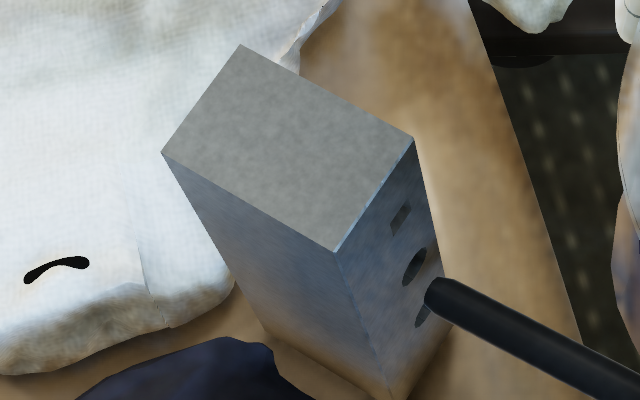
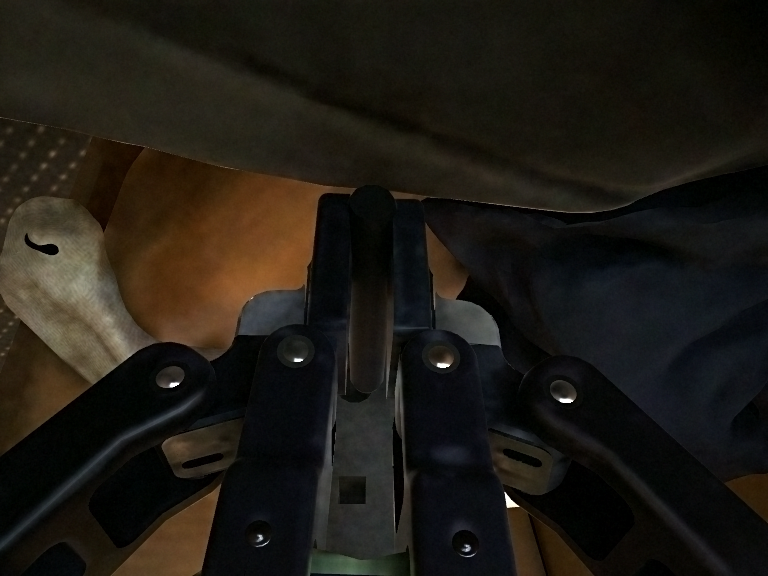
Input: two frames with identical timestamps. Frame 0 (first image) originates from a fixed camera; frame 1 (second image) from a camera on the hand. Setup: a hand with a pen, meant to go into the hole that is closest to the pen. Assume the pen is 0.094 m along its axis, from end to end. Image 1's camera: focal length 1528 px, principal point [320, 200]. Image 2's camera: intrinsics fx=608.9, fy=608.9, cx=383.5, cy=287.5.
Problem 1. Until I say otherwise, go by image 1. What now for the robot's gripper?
Swing the pen's rear end 2° down in the image and 7° farther from the camera, pivoting on its leading end. Move the pen 3 mm up in the image and 4 mm farther from the camera. Then guide it straight in.
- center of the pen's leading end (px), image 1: [433, 291]
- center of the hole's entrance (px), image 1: [414, 266]
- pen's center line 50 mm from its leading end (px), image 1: [593, 374]
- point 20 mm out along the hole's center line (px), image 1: [475, 302]
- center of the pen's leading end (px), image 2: [366, 380]
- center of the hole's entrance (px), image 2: [354, 386]
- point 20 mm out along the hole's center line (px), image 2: [354, 356]
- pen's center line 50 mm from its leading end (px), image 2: [369, 308]
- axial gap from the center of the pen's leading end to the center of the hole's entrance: 9 mm
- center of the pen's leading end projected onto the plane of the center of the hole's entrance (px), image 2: [366, 393]
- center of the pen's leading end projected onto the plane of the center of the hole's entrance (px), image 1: [405, 275]
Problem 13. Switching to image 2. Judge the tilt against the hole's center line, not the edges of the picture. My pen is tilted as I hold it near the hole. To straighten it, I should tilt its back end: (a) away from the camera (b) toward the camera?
a
